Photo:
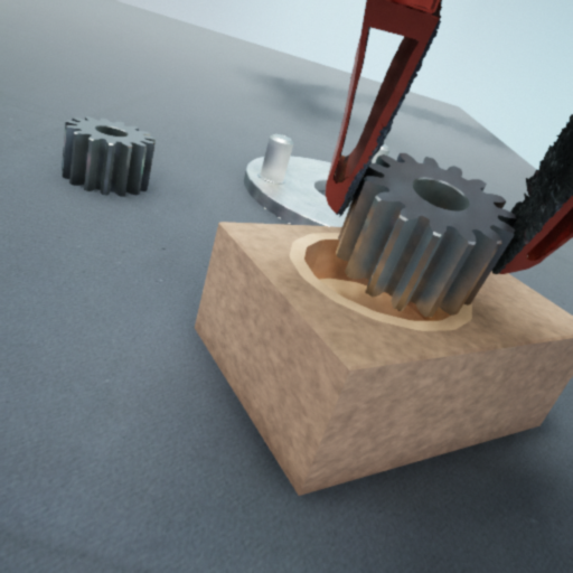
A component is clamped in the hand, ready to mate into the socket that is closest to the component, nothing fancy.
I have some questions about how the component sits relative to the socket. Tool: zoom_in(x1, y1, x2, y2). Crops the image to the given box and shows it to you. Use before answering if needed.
zoom_in(220, 100, 570, 450)
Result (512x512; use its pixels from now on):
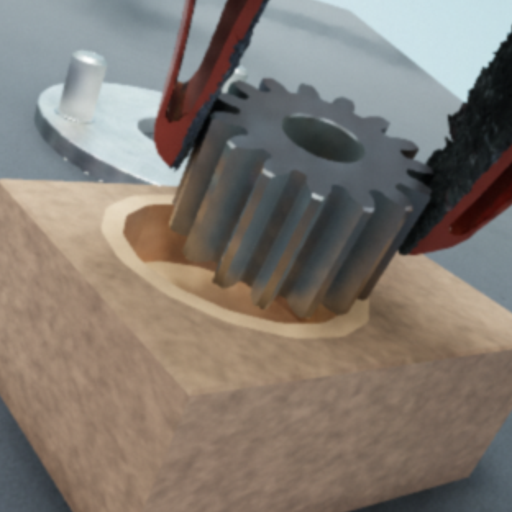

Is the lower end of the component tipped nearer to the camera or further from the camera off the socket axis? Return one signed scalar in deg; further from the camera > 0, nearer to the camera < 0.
12

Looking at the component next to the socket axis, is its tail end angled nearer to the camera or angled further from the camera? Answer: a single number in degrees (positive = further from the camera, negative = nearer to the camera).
-12

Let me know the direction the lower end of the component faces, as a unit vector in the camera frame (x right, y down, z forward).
[-0.24, 0.74, 0.63]

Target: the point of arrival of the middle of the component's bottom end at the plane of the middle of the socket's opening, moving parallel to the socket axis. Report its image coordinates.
(260, 266)

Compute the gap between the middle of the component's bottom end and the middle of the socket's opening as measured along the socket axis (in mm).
5

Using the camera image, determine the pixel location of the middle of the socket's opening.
(235, 257)

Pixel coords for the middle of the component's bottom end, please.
(270, 244)

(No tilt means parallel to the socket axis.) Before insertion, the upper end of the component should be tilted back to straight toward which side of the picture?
Left

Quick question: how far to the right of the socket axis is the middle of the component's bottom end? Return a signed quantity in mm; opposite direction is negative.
5

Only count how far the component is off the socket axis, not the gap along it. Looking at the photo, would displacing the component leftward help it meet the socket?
Yes

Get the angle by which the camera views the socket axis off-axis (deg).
67

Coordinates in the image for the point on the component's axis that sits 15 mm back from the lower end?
(300, 183)

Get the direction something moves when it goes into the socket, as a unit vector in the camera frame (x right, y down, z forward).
[-0.27, 0.85, 0.45]

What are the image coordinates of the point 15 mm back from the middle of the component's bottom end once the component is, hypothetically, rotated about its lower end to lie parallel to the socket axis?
(298, 176)

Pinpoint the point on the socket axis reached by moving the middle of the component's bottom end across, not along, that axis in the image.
(244, 234)

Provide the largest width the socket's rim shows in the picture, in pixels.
237

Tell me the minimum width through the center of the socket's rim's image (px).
90

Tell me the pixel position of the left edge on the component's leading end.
(172, 201)

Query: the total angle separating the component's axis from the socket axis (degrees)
12
